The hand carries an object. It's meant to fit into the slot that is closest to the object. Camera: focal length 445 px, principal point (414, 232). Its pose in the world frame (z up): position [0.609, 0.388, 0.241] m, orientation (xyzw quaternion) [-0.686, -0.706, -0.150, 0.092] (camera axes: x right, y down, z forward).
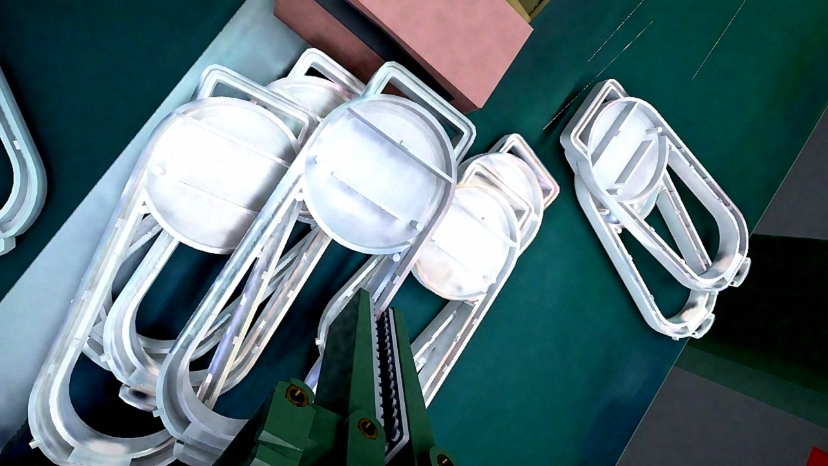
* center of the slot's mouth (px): (378, 40)
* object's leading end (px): (432, 95)
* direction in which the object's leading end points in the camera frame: [0.54, -0.84, 0.03]
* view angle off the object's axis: 73 degrees
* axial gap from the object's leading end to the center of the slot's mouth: 5.2 mm
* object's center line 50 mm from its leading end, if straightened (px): (365, 194)
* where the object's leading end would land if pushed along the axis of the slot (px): (439, 85)
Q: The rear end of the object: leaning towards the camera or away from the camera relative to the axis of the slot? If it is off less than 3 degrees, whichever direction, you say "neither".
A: away
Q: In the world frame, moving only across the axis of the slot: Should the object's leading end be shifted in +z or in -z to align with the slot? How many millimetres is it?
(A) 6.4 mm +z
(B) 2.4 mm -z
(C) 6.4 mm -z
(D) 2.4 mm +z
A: C
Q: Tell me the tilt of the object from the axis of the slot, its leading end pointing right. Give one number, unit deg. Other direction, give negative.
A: -1
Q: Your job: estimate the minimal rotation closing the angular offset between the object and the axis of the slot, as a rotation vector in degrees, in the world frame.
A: [-2, -4, -2]
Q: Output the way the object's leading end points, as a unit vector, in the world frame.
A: [-0.86, 0.51, 0.08]
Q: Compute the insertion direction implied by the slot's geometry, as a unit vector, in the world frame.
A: [-0.84, 0.54, 0.00]
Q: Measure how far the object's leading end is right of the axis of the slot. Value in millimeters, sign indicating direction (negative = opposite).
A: 30.5
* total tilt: 5 degrees
